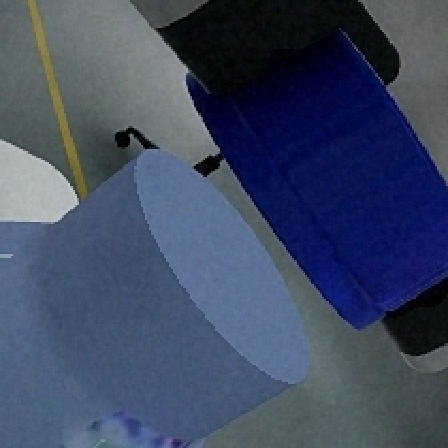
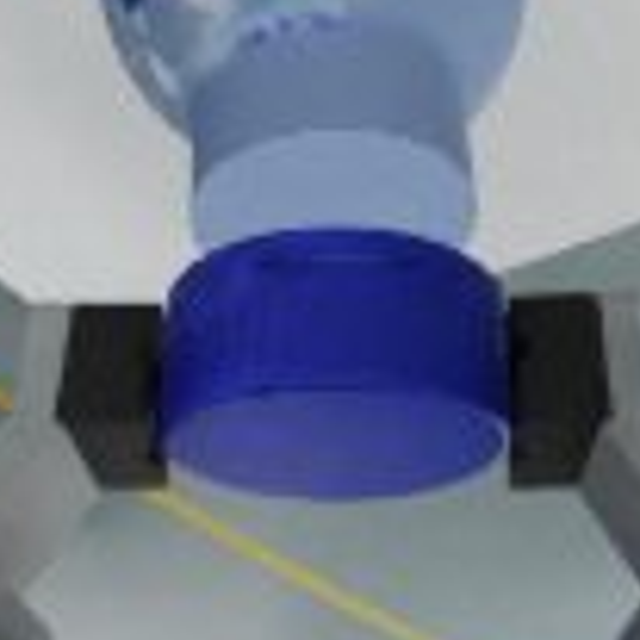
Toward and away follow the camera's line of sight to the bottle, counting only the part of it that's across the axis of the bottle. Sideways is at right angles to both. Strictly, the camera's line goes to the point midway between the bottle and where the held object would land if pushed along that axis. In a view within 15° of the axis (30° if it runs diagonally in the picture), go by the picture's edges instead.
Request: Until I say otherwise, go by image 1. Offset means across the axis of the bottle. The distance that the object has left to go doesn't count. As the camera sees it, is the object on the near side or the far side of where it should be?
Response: the far side

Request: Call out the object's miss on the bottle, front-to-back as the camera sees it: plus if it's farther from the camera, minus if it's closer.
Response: +6 mm

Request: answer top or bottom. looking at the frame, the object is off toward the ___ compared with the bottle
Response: top

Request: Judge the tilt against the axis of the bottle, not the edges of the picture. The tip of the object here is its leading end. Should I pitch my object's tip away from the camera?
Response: Yes.

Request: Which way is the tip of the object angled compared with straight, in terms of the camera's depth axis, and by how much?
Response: Toward the camera, 6°
